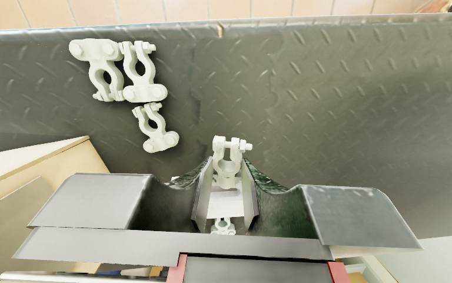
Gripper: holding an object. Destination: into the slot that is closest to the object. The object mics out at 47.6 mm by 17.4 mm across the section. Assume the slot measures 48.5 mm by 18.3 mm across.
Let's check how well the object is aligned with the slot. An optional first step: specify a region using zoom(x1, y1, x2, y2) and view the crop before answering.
zoom(170, 110, 270, 210)
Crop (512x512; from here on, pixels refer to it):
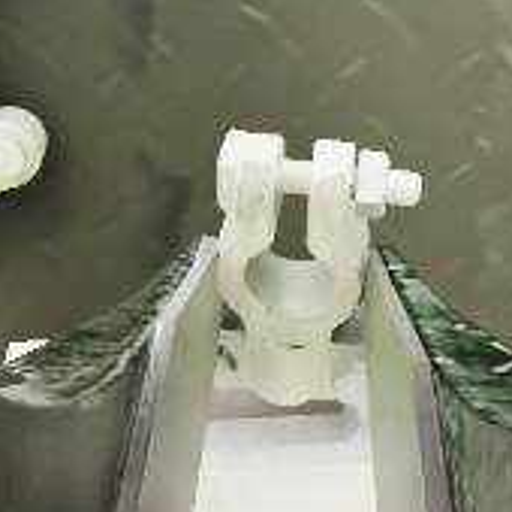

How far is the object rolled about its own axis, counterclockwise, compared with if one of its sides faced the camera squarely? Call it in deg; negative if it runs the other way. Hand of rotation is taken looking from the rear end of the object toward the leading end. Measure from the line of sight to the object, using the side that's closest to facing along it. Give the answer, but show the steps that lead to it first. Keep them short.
Across its leading end, its midline runs from (198, 363) to (376, 386)
Square to the camera, that would run from (197, 370) to (376, 378)
So it's rolled about 5° clockwise
Final answer: -5

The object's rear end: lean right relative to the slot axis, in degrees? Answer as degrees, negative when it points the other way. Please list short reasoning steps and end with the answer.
Leading end at (286, 374)
50 mm back along its center line: (294, 202)
If it were straight, that would be at (290, 204)
The difference has a component of 4.3 px right
At about 5.6 px/mm, that's 4.3 / 5.6 = 0.8 mm
Its rear end leans asin(0.8 / 50) = 1° that way, so its leading end points left
Final answer: 1

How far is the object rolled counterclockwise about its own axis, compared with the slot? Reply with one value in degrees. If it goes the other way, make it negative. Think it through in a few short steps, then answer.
Across its leading end, its midline runs from (198, 363) to (376, 386)
Matched to the slot, that would run from (196, 378) to (375, 370)
So it's rolled about 12° clockwise
Final answer: -12

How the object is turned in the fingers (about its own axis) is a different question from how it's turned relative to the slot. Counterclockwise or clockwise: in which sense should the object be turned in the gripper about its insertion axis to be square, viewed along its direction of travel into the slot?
Counterclockwise

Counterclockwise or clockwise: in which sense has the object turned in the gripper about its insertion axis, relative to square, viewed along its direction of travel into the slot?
Clockwise

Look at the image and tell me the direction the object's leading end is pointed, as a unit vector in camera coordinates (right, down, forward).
[-0.03, 0.79, 0.62]

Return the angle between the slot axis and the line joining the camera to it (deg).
33 degrees

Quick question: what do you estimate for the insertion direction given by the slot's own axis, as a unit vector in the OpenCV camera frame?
[-0.01, 0.78, 0.62]

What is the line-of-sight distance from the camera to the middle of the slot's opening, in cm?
18.5 cm

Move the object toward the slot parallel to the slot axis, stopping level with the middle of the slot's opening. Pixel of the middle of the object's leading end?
(285, 414)

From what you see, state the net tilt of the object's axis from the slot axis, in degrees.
1 degree
